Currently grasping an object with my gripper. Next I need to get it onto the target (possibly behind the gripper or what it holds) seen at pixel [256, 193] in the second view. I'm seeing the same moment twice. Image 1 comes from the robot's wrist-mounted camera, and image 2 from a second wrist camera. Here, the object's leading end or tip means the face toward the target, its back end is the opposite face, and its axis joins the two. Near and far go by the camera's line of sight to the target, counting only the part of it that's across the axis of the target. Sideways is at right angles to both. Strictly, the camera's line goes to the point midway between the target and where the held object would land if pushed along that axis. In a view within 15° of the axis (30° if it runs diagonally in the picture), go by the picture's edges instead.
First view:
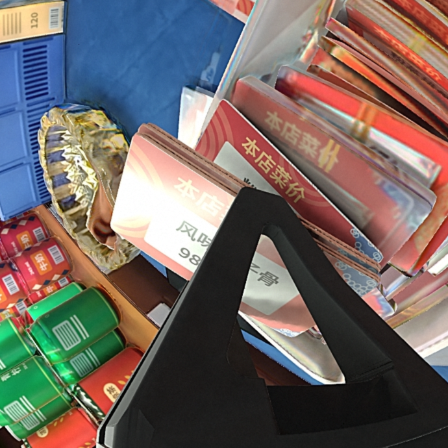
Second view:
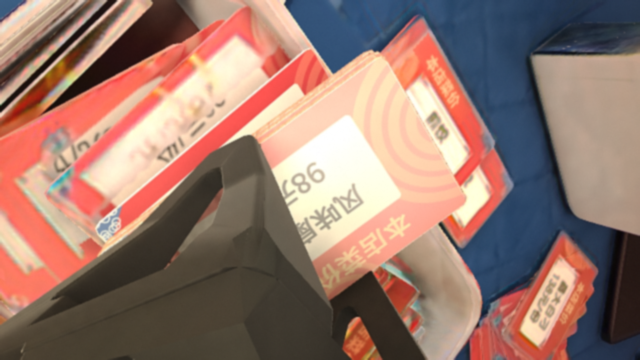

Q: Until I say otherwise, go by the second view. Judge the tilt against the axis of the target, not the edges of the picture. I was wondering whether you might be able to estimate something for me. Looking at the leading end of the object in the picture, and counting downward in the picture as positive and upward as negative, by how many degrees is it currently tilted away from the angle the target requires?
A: -17°

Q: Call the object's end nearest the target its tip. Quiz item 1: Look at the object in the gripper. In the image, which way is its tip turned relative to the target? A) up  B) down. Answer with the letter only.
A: A

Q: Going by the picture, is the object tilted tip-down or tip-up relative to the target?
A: tip-up

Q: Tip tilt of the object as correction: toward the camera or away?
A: As correction, the tip should be tilted 6° toward the camera.

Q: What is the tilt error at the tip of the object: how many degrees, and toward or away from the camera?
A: 6° away from the camera

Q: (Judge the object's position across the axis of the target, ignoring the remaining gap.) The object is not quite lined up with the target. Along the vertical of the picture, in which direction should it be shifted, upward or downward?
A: Upward

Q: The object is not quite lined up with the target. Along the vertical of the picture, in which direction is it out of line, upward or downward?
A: Downward

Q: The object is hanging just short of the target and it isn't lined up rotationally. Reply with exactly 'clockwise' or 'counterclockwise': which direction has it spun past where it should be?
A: counterclockwise

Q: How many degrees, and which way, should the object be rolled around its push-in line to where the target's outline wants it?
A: 2° clockwise.

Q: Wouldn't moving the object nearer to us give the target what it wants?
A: Yes

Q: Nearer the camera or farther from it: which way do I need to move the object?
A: Nearer the camera.

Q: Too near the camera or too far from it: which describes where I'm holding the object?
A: Too far from it.
